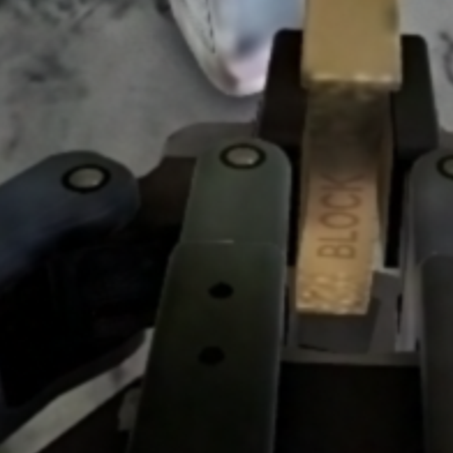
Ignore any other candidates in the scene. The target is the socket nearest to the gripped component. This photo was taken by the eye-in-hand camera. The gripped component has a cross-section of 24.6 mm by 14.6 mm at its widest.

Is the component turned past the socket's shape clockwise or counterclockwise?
counterclockwise

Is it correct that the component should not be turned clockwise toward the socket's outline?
No

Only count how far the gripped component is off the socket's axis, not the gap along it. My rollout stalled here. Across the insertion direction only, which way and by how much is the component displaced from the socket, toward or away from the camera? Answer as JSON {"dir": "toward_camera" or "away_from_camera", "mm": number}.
{"dir": "away_from_camera", "mm": 3.2}
